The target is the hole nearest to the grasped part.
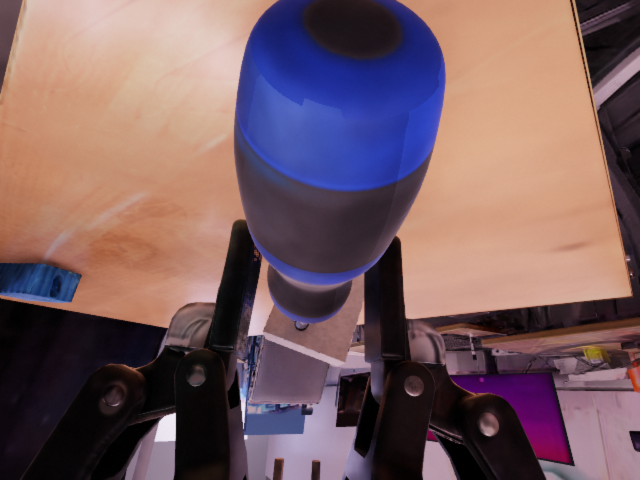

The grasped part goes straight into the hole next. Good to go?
Yes. It's lined up and straight, so slide it straight in.
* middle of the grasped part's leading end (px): x=301, y=322
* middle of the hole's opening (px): x=301, y=323
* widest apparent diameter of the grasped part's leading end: 12 px
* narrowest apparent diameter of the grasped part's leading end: 12 px
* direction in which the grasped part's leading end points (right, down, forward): [-0.09, 0.44, 0.89]
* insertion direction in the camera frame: [-0.10, 0.42, 0.90]
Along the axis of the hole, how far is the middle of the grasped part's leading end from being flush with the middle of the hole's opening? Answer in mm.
Unclear from nearly end-on: probably 0 to 4 mm. A look from the side would settle it.
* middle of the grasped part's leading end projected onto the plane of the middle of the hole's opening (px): x=301, y=323
